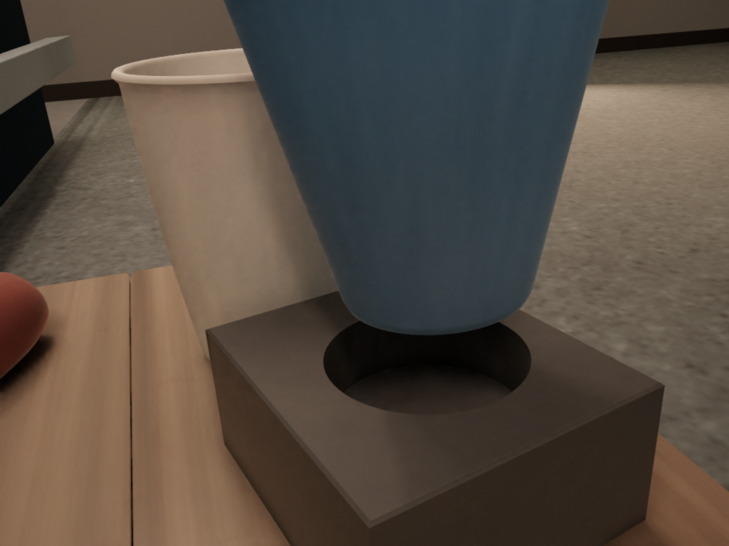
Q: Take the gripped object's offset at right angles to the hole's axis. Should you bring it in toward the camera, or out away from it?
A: Out away from it
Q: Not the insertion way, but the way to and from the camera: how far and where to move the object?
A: 6.6 mm farther from the camera
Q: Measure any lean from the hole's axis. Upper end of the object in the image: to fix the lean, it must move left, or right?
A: right
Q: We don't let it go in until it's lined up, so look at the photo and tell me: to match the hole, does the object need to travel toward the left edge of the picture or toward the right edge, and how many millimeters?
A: Toward the left edge, 2.7 mm
